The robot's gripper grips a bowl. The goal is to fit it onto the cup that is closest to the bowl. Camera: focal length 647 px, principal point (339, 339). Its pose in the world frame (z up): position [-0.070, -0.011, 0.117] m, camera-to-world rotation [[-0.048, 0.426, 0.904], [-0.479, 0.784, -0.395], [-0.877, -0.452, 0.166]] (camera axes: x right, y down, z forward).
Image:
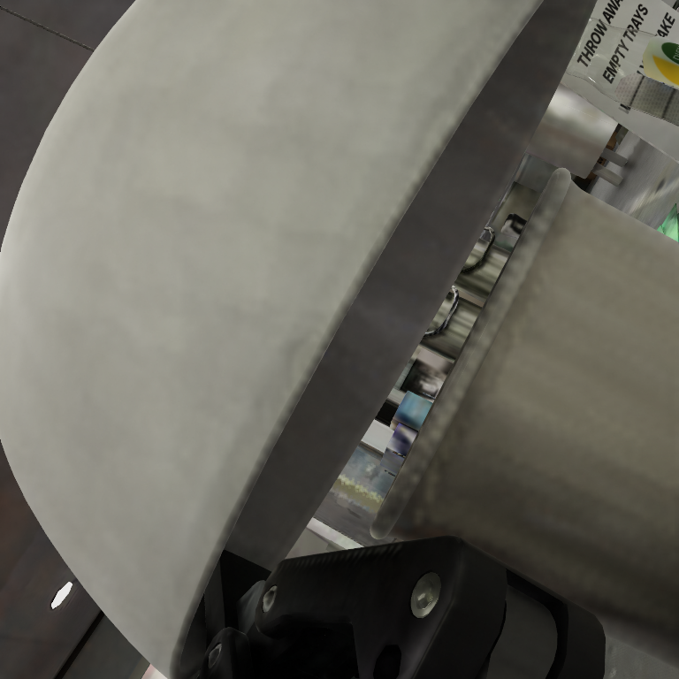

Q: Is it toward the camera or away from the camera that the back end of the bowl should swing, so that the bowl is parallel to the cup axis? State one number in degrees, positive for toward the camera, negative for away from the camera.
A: 0
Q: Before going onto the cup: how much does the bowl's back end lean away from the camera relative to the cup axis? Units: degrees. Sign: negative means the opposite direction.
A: 0
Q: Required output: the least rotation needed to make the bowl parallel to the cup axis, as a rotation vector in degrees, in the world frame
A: [-3, 2, 0]
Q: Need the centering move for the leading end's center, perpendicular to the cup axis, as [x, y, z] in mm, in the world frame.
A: [0.5, -0.7, 0.0]
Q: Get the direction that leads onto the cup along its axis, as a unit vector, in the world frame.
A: [0.00, 0.00, -1.00]
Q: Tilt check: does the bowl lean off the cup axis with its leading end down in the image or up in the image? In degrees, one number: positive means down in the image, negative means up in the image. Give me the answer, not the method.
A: 3
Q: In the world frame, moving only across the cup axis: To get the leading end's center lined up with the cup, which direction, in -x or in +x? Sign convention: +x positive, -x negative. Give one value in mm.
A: 0
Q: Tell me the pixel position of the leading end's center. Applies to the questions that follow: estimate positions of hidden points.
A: (407, 328)
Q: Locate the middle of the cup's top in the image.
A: (459, 353)
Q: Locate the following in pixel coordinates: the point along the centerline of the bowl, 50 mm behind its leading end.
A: (230, 227)
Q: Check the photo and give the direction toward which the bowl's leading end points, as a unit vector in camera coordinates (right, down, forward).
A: [0.85, 0.50, -0.16]
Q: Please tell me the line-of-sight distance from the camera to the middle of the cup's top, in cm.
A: 15.2 cm
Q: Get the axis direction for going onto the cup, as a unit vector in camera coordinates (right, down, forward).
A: [0.88, 0.45, -0.17]
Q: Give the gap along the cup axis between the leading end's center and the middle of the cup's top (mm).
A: 13 mm
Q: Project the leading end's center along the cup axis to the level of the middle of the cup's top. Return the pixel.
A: (459, 354)
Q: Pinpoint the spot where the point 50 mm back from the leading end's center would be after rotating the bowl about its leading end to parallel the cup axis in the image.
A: (226, 237)
